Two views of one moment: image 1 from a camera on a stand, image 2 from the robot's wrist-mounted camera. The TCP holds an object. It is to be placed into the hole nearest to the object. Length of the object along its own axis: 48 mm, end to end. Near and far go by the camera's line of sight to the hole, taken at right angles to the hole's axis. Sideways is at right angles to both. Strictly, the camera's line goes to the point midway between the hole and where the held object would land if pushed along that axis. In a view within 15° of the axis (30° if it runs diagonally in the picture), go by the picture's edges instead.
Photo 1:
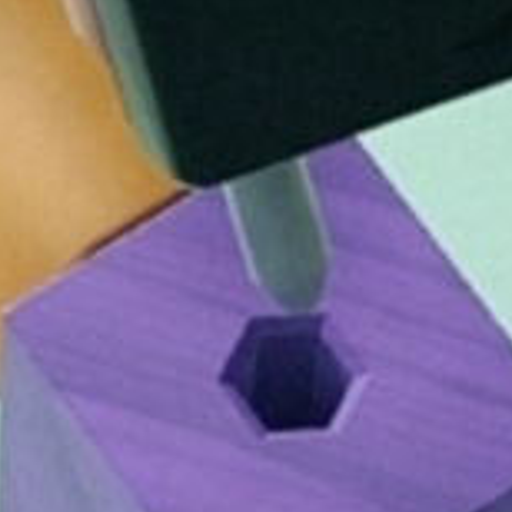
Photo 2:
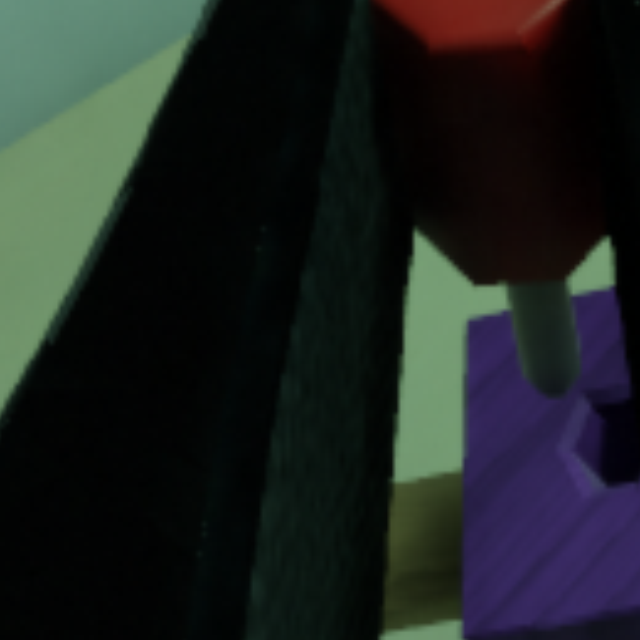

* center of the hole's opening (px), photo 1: (293, 377)
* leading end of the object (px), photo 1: (301, 301)
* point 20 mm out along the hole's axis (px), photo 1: (311, 220)
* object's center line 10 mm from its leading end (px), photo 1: (266, 180)
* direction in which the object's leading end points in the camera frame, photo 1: [0.23, 0.60, 0.76]
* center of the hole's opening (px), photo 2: (608, 438)
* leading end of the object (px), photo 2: (555, 384)
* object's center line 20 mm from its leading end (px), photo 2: (526, 225)
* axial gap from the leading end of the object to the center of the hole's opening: 9.5 mm
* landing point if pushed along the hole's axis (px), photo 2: (610, 439)
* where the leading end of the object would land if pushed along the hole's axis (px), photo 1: (293, 374)
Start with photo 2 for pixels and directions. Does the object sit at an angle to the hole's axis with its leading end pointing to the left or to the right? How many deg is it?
16° left
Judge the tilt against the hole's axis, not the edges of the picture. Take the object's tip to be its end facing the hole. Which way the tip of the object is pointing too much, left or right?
It points too much to the left.
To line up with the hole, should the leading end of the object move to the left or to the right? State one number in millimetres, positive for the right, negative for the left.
-0.1
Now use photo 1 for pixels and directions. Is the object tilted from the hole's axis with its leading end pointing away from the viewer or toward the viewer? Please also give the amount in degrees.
14° toward
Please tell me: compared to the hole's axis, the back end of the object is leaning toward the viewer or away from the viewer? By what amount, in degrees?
14° away
